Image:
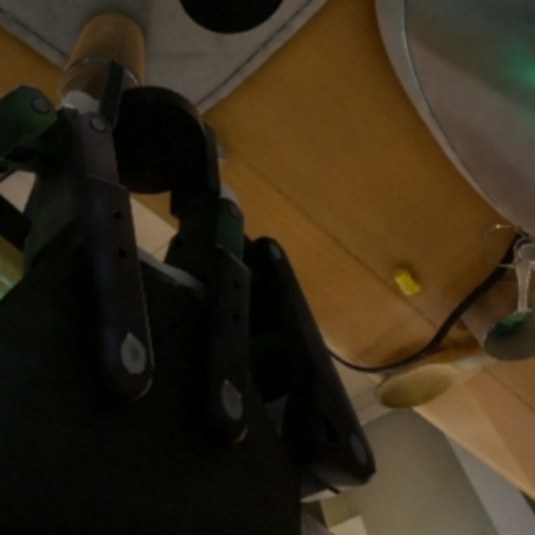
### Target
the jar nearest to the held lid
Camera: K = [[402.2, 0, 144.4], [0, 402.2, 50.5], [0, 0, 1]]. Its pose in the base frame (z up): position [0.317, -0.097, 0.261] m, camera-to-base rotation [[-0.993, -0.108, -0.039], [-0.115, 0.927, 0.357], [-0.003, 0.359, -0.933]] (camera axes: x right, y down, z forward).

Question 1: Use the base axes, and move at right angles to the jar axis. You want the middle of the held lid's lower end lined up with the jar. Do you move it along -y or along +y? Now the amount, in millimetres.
+y, 2 mm
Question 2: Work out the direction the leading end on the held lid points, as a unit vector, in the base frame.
[0.03, -0.06, -1.00]
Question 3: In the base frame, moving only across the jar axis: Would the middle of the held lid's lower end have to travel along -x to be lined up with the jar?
No
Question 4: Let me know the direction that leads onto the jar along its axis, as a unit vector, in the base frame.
[0.00, 0.00, -1.00]
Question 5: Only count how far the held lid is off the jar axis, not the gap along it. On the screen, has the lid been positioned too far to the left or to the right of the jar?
It has been positioned too far to the right.
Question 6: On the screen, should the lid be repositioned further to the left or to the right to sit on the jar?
It should be repositioned further to the left.
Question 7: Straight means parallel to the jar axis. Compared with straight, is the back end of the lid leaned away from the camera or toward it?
Away from the camera
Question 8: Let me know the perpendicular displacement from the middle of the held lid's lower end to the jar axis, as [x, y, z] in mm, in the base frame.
[21.7, 2.2, 0.0]
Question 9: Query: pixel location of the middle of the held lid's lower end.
(147, 133)
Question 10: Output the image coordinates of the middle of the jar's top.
(97, 110)
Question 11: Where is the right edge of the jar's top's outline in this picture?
(138, 114)
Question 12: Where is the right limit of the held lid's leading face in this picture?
(202, 138)
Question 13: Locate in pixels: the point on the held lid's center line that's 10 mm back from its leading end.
(148, 150)
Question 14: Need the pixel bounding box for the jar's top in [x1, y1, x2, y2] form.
[56, 72, 138, 144]
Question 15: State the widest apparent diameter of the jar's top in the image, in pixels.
82 px
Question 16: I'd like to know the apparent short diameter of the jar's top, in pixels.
71 px
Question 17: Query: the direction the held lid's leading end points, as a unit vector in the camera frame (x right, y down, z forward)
[-0.02, -0.42, 0.91]
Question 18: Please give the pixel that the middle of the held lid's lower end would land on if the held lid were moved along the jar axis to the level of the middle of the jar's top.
(147, 110)
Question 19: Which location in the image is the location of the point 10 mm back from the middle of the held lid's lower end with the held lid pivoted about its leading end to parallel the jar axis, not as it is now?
(148, 148)
